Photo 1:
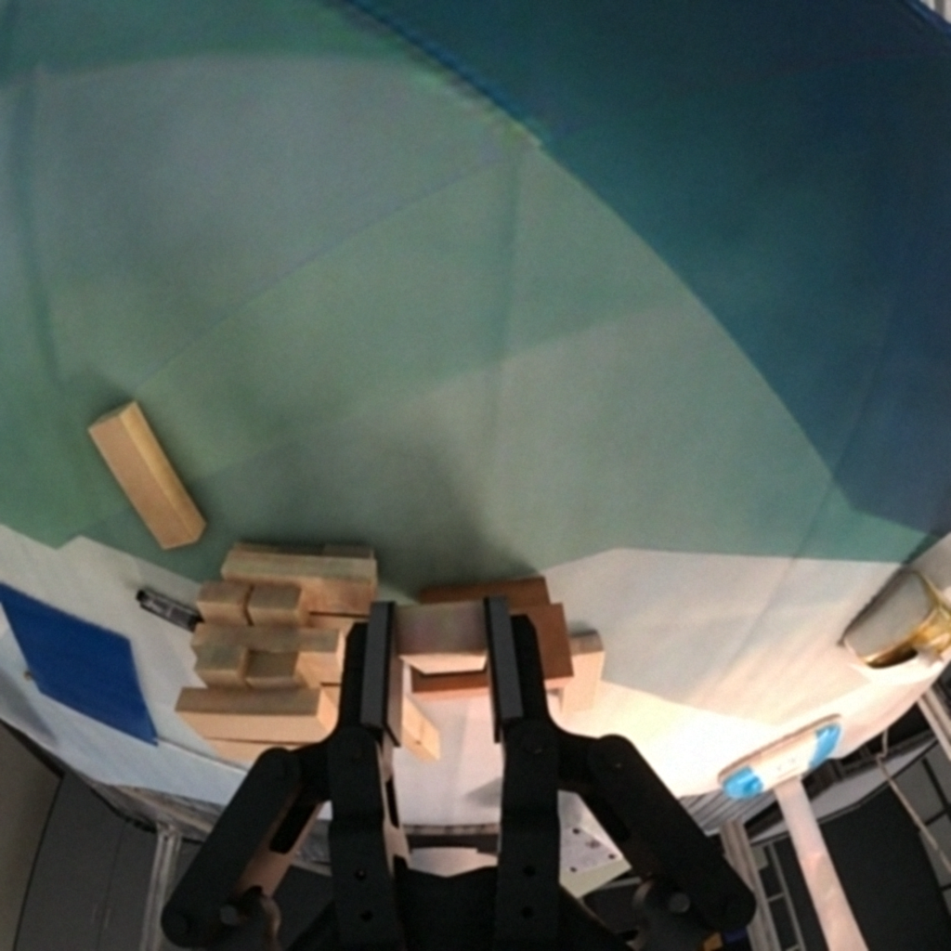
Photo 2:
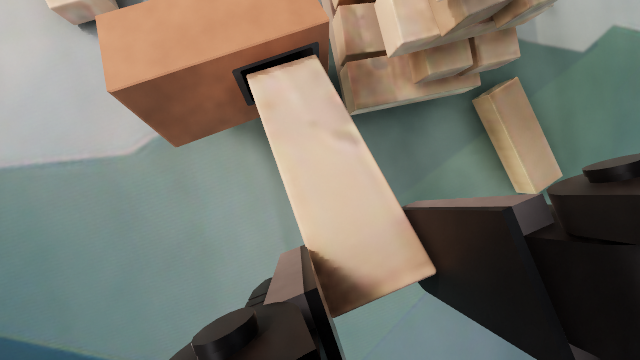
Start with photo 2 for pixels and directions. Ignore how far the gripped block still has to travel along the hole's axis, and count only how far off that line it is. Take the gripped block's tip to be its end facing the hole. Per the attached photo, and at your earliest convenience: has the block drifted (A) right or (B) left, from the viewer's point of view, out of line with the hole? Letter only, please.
A
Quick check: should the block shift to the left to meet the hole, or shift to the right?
It should shift to the left.
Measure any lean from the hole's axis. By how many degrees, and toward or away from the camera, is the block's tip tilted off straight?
6.0 degrees, away from the camera.
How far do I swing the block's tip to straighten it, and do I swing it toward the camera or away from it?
6.0°, toward the camera
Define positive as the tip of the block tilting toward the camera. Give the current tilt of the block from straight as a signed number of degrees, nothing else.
-6.0
